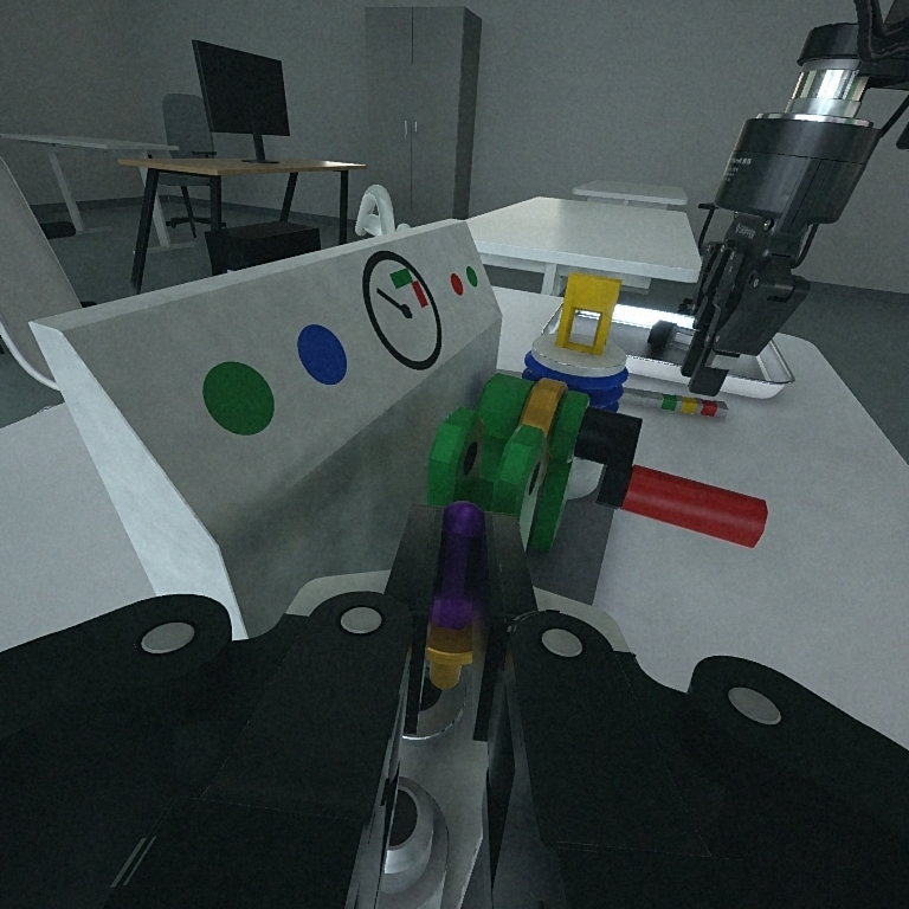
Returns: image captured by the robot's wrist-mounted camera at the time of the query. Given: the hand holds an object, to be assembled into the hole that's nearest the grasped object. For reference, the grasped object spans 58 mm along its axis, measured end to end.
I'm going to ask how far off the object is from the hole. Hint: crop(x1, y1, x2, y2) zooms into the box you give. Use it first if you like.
crop(380, 610, 520, 750)
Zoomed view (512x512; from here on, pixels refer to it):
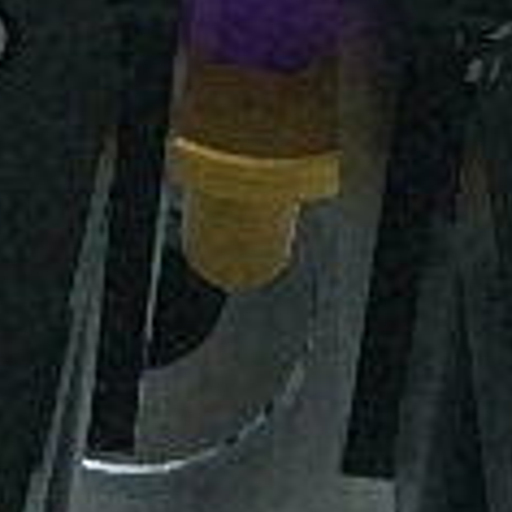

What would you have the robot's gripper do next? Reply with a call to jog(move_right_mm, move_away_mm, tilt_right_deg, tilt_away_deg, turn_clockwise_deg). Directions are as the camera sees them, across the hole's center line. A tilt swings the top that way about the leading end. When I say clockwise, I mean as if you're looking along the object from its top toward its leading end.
jog(-6.6, 0.3, -1, -4, 0)
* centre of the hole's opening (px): (142, 283)
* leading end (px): (233, 261)
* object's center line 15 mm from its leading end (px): (249, 129)
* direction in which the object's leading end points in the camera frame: [-0.08, 0.86, 0.51]
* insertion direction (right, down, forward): [-0.06, 0.82, 0.57]
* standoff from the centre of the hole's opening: 4.3 mm
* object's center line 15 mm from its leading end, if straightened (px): (244, 142)
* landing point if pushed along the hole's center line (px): (230, 292)
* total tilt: 4.0°
